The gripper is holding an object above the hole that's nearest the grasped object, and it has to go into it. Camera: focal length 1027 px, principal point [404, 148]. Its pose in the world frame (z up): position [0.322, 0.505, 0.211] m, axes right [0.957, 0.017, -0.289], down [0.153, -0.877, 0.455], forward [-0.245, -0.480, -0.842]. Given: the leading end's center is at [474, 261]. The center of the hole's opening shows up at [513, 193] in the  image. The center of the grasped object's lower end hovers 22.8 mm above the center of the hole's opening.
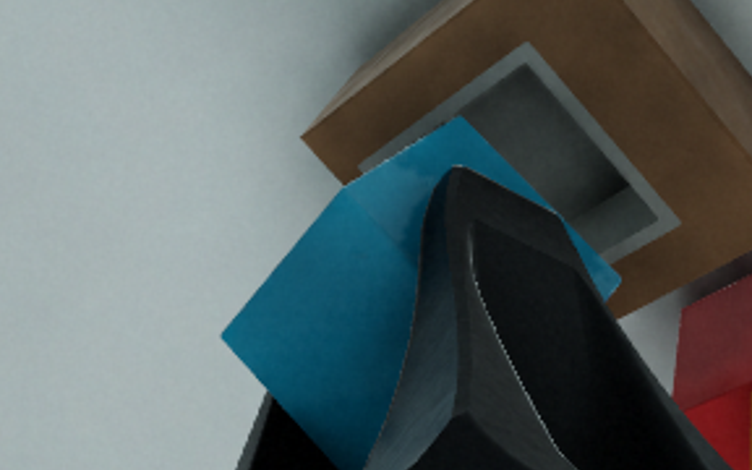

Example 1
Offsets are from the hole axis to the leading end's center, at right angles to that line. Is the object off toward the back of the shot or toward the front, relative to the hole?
Toward the back
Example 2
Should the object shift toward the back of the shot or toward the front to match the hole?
Toward the front
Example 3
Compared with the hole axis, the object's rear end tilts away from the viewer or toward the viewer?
toward
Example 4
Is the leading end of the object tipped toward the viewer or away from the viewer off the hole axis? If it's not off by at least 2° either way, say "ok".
away
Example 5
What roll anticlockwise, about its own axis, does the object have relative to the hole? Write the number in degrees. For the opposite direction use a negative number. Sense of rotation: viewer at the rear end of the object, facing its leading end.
11.6
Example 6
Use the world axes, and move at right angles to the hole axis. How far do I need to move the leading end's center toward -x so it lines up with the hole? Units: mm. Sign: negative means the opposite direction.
-2.4
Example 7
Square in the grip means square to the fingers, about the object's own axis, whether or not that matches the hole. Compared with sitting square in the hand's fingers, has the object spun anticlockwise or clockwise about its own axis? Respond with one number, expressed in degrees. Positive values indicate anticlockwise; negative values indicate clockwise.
0.7
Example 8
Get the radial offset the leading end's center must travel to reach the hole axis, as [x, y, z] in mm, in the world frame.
[2.4, 1.6, 0.0]
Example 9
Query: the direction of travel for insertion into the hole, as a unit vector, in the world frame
[0.00, 0.00, -1.00]
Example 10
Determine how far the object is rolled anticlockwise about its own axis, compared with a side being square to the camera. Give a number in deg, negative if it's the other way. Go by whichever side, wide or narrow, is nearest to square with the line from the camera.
1.9
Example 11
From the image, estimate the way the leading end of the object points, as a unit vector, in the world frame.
[0.21, -0.13, -0.97]
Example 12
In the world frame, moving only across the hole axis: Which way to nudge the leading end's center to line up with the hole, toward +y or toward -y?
+y
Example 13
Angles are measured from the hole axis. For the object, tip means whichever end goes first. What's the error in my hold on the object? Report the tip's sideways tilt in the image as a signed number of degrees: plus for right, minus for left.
13.7°
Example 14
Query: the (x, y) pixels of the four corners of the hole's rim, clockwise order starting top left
[375, 169], [525, 61], [660, 219], [502, 309]
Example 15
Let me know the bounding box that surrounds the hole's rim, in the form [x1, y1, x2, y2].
[375, 61, 660, 309]
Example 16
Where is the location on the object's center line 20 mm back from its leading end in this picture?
[422, 308]
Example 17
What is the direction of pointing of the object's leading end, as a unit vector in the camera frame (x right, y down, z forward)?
[0.48, -0.30, 0.83]
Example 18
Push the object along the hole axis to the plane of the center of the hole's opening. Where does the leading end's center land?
[500, 198]
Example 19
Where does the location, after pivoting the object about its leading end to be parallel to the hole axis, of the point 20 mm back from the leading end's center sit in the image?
[446, 327]
